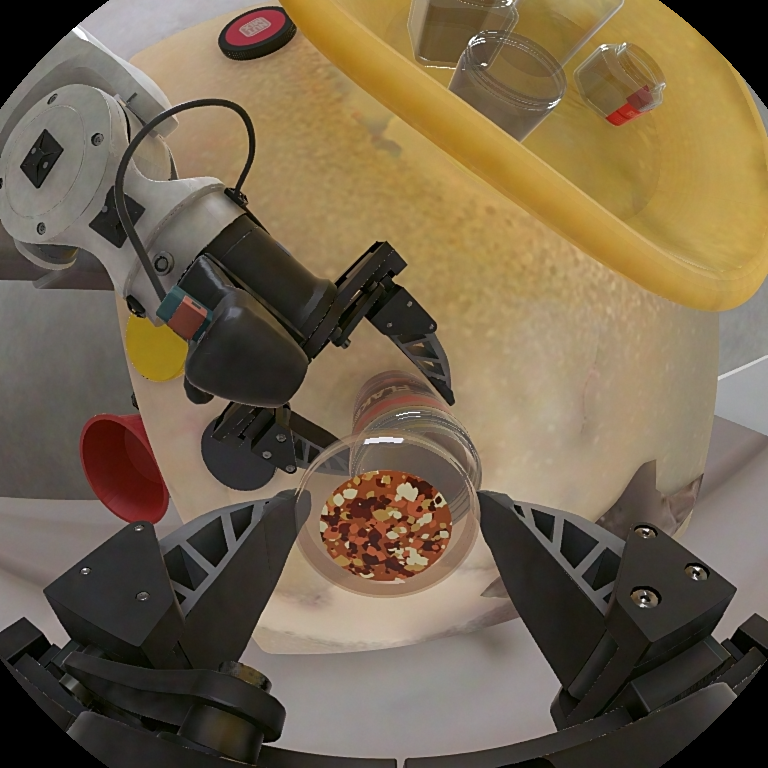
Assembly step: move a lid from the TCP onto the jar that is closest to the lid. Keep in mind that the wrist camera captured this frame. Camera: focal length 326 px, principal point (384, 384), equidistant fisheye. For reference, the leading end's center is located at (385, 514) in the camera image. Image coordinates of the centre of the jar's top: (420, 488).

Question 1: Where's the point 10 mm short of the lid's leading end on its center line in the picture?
(385, 528)
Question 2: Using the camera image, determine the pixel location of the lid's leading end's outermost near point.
(365, 429)
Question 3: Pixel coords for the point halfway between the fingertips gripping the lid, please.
(386, 518)
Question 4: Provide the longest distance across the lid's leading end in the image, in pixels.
178 px
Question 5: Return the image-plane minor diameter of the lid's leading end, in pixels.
155 px
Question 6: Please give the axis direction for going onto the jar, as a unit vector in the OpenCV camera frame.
[-0.06, -0.21, 0.98]
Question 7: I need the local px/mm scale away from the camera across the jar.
1.9
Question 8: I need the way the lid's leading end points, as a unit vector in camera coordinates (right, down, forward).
[0.00, -0.09, 1.00]
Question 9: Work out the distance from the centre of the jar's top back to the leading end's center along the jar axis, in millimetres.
25 mm
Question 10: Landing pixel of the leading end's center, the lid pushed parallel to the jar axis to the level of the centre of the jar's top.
(381, 481)
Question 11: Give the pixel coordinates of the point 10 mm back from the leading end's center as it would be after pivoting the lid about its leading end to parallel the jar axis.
(387, 530)
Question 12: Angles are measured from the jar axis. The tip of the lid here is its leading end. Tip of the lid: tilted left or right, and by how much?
Right by 1.9°
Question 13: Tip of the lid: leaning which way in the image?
Right
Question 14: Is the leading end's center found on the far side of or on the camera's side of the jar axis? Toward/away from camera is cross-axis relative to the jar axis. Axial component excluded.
camera's side
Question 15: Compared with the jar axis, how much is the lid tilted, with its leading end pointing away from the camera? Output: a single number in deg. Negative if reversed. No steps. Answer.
7.5
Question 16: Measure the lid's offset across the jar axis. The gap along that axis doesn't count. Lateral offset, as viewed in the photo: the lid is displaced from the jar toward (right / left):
Left
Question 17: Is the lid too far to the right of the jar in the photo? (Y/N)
N
